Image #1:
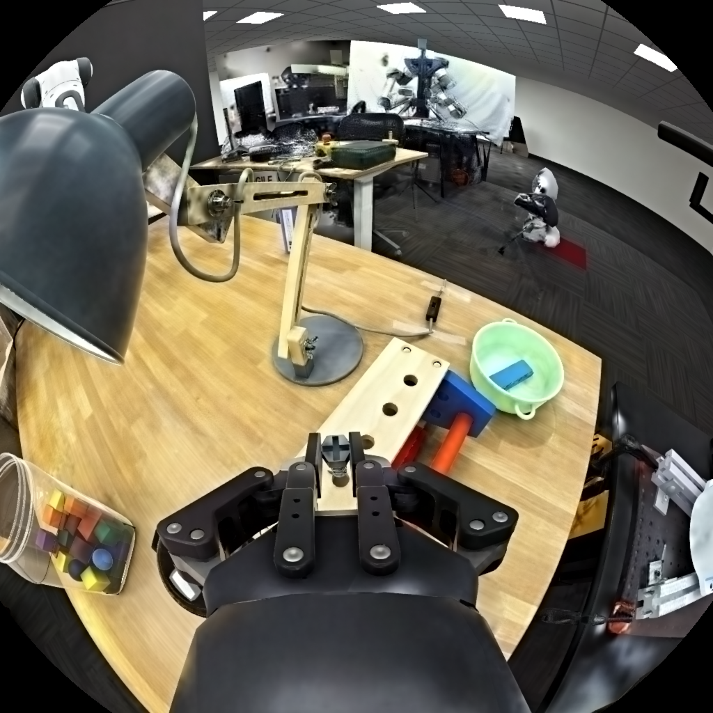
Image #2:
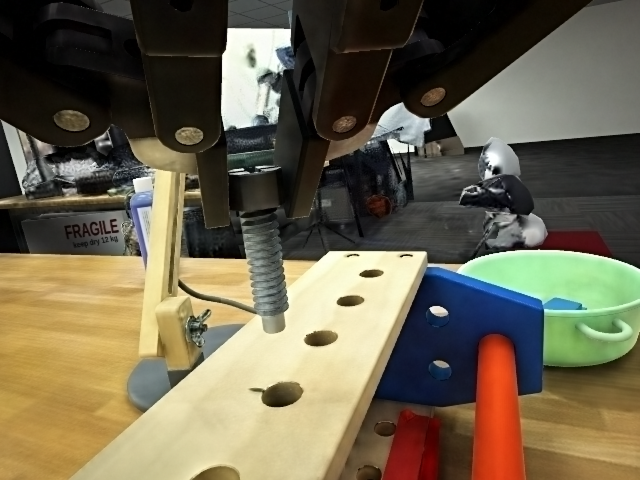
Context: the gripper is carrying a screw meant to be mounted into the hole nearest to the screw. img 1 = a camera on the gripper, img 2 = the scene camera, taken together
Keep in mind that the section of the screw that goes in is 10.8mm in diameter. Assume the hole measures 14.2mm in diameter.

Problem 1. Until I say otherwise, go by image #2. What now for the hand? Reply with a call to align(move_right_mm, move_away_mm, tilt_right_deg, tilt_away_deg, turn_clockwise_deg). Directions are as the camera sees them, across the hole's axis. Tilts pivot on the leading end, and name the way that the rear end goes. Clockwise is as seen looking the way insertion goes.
align(-0.9, 3.4, -1, 1, 0)
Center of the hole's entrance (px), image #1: (340, 478)
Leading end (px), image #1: (339, 473)
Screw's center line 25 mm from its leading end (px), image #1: (338, 462)
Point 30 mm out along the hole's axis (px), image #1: (338, 467)
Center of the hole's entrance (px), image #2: (281, 393)
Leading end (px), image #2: (274, 329)
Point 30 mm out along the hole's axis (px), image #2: (269, 314)
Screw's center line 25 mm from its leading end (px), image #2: (264, 255)
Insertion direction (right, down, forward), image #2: [0.11, 0.96, 0.25]
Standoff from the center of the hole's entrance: 26.1 mm
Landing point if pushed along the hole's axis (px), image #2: (285, 398)
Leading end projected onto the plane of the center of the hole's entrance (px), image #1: (341, 482)
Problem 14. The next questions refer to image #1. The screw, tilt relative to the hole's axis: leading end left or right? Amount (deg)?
1° left
